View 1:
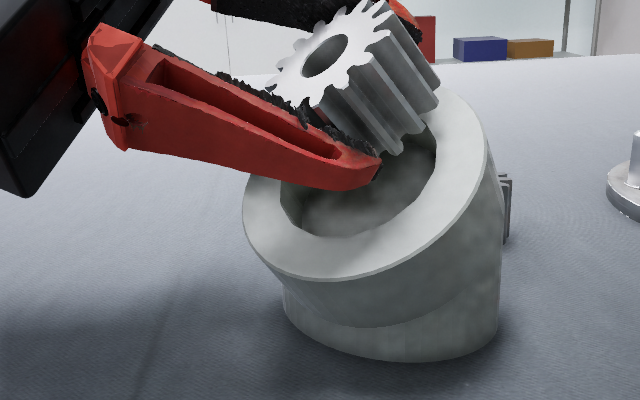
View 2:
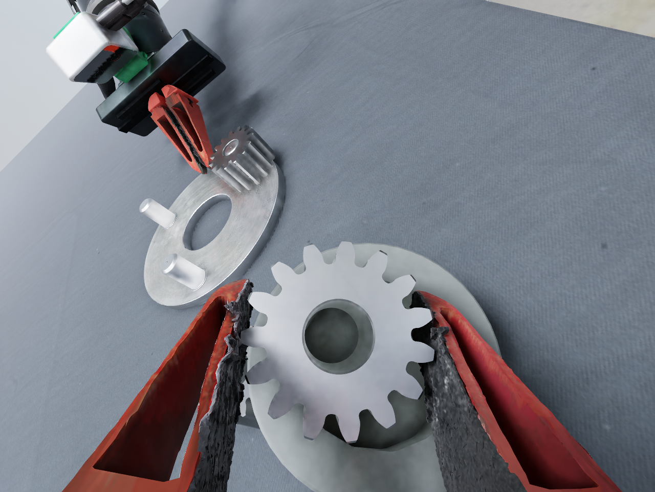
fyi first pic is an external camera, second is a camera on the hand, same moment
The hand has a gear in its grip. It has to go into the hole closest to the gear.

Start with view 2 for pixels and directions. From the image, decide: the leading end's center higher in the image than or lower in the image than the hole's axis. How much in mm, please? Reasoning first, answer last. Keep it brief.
Leading end at (331, 335), hole at (377, 357)
Gap along the axis ≈ 5.5 mm
Pushed straight in, it lands at (330, 339)
Its miss has a component of 17.3 px up in the image
Scale that way ≈ 3.51 px/mm
Offset = 17.3 / 3.51 = 4.9 mm
So: 4.9 mm higher

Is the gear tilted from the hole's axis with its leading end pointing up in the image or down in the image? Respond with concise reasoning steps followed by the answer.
Leading end at (331, 335)
20 mm back along its center line: (337, 335)
If it were straight, that would be at (336, 315)
The difference has a component of 19.7 px down in the image
At about 4.32 px/mm, that's 19.7 / 4.32 = 4.6 mm
Its rear end leans asin(4.6 / 20) = 13° that way, so its leading end points up in the image
So: Up

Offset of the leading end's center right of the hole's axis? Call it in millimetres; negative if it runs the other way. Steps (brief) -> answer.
Leading end at (331, 335), hole at (377, 357)
Gap along the axis ≈ 5.5 mm
Pushed straight in, it lands at (330, 339)
Its miss has a component of 46.0 px left
Scale that way ≈ 3.43 px/mm
Offset = 46.0 / 3.43 = 13.4 mm
So: -13.4
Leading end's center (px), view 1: (374, 119)
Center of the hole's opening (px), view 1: (354, 167)
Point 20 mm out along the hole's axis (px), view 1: (327, 118)
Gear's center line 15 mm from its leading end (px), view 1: (345, 82)
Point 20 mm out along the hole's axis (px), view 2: (390, 342)
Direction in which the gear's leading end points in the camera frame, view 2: [-0.05, 0.22, 0.97]
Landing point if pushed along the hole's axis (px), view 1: (381, 132)
